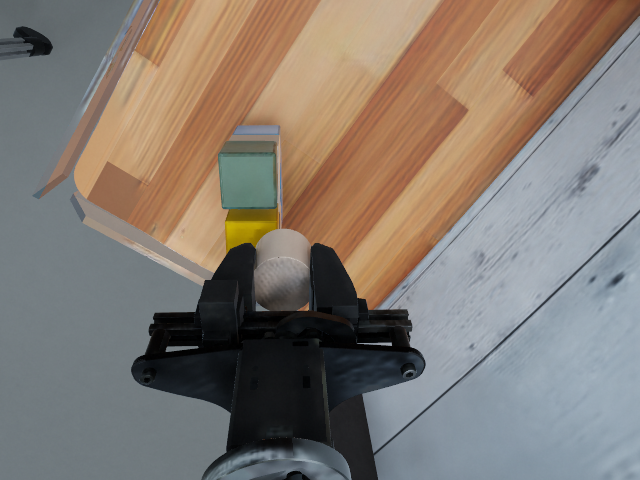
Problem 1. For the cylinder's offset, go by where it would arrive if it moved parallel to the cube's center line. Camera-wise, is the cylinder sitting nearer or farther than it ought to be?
nearer

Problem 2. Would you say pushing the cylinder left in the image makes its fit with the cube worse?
No

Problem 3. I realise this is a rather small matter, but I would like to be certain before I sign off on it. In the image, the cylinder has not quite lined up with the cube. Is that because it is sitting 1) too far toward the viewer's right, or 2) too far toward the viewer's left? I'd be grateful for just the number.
1

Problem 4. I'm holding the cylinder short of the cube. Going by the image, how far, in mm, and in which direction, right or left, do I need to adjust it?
16.9 mm, left
